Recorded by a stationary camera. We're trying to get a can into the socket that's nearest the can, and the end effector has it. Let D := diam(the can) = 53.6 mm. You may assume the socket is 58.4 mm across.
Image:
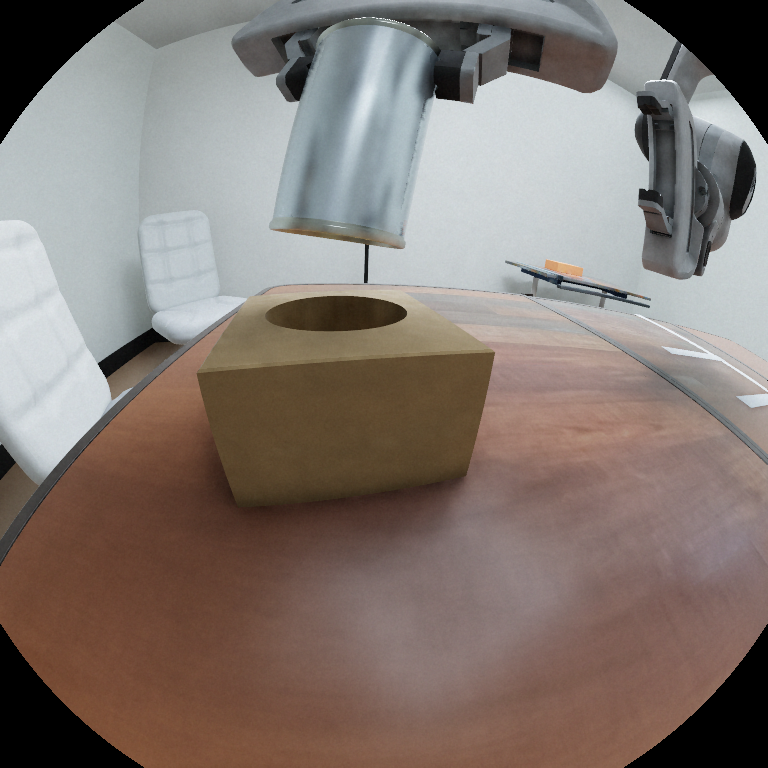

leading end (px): x=336, y=237
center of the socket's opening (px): x=336, y=309
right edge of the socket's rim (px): x=405, y=309
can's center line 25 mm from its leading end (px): x=348, y=177
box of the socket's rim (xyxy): [265, 295, 407, 331]
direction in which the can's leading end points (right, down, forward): [-0.19, 0.90, 0.38]
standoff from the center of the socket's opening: 30 mm
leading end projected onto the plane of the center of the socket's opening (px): x=336, y=309
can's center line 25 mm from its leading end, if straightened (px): x=338, y=176

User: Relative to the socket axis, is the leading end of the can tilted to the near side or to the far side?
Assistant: near side

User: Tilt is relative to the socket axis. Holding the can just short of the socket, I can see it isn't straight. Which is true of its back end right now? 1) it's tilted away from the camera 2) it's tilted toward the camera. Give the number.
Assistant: 1

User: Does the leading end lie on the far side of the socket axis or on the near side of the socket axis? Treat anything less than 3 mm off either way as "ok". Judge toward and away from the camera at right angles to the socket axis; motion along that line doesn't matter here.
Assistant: ok

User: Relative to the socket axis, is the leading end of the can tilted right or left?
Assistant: left

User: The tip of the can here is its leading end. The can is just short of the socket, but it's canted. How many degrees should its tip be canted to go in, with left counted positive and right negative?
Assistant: -9°
